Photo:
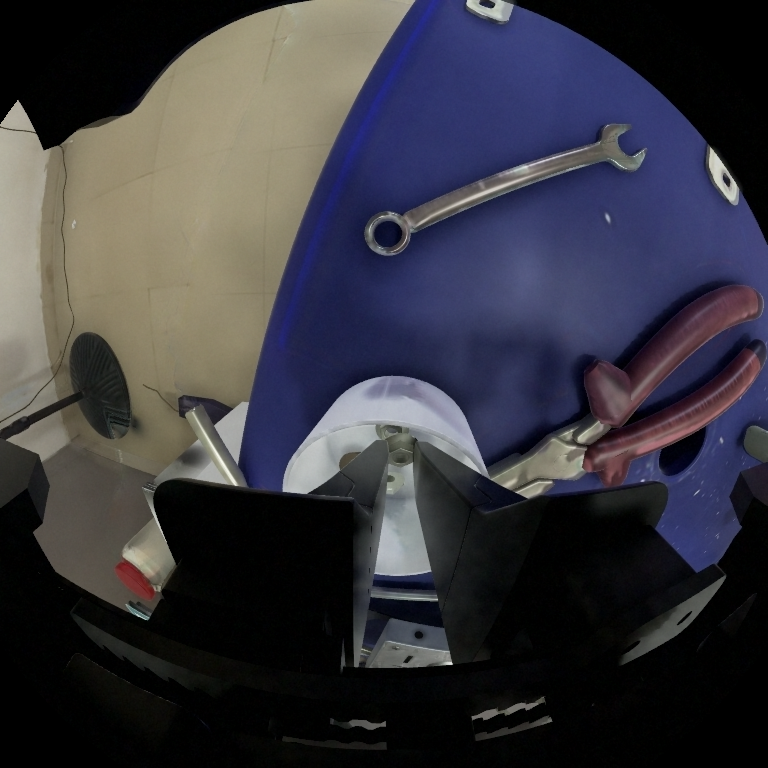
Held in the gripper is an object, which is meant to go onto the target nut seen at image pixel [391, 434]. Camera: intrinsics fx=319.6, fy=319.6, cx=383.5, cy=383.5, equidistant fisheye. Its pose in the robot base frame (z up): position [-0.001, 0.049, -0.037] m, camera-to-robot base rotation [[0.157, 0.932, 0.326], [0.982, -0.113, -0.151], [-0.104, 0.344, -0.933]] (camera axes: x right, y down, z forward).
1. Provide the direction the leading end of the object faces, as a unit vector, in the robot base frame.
[-0.24, -0.07, -0.97]
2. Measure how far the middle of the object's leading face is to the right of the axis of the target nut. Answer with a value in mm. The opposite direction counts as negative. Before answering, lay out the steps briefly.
Leading end at (400, 447), target nut at (391, 434)
Gap along the axis ≈ 14.8 mm
Pushed straight on, it lands at (402, 427)
Its miss has a component of 9.8 px to the right
Scale that way ≈ 2.53 px/mm
Offset = 9.8 / 2.53 = 3.9 mm
=> 3.9
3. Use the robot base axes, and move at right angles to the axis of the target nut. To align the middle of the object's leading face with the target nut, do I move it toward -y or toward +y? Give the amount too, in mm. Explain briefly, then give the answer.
Move to the right ≈ -3.9 mm, along [0.26, 0.97, 0.00]
Move away from the viewer ≈ 3.6 mm, along [0.97, -0.26, 0.00]
y: -3.9 × 0.97 + 3.6 × -0.26 = -4.7 mm
=> -y, 4.7 mm
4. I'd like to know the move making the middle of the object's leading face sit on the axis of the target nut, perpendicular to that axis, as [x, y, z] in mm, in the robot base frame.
[2.5, -4.7, 0.0]
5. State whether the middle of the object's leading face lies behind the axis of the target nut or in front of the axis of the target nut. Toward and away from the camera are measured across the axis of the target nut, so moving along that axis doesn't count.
In front
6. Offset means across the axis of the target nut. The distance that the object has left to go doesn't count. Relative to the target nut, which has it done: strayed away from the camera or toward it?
toward
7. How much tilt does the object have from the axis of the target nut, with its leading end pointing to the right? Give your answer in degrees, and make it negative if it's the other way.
-7
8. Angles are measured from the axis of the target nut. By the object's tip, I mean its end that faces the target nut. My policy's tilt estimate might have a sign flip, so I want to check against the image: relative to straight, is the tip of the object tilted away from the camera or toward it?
The tip is tilted toward the camera.
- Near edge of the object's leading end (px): (402, 432)
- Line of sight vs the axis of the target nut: 30°
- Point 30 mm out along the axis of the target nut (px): (383, 479)
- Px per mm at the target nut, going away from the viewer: 2.2
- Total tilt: 14°
